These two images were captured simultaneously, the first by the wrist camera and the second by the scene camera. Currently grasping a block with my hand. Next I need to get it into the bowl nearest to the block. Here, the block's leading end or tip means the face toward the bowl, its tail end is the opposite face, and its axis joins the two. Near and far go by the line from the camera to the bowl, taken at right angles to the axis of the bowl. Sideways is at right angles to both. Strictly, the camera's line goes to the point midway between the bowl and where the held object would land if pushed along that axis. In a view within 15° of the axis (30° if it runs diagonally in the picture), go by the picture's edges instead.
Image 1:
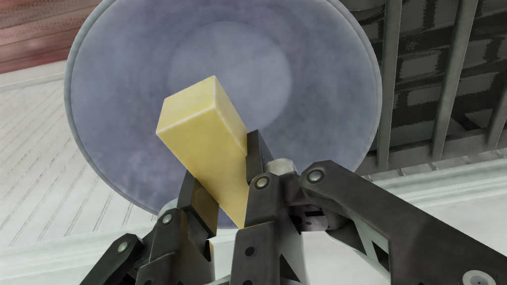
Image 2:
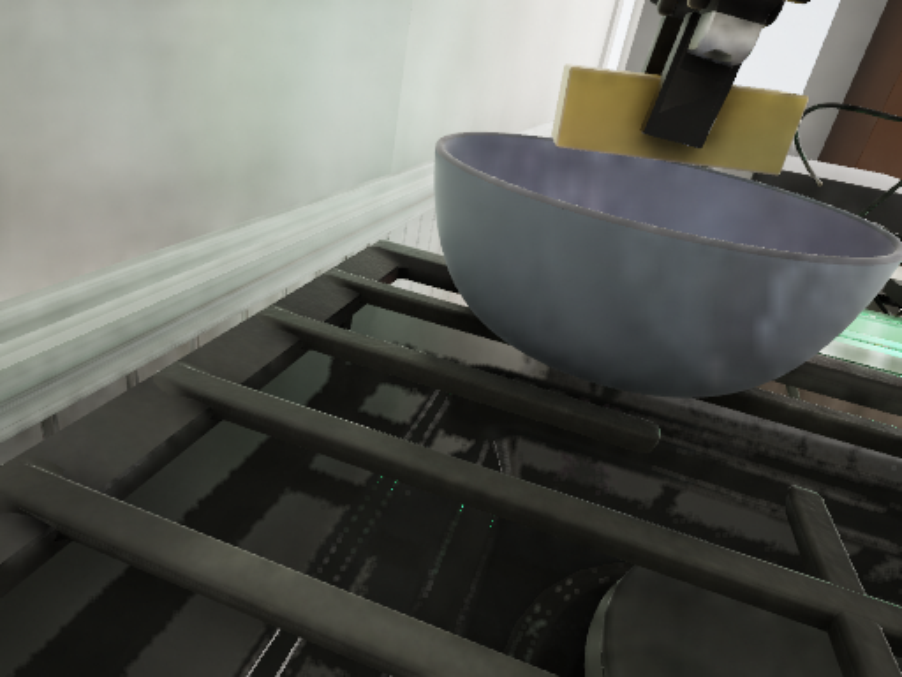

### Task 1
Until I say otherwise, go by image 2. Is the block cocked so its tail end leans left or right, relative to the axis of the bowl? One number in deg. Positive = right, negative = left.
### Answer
-2
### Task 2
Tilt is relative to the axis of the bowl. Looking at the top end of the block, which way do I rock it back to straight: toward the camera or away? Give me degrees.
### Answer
Away from the camera, 3°
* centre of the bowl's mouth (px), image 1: (230, 135)
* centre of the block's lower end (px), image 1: (229, 146)
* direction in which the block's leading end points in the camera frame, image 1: [-0.11, -0.63, 0.77]
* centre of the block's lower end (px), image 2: (658, 155)
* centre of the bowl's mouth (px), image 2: (651, 181)
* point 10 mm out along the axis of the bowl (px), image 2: (659, 155)
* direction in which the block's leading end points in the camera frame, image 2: [-0.11, 0.87, 0.48]
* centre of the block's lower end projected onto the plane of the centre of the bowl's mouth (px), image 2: (650, 181)
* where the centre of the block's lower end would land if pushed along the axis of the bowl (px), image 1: (230, 135)
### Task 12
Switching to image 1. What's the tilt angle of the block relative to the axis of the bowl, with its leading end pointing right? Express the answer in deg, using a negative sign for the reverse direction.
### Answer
-3
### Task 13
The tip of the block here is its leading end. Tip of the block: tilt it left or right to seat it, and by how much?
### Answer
Right by 3°
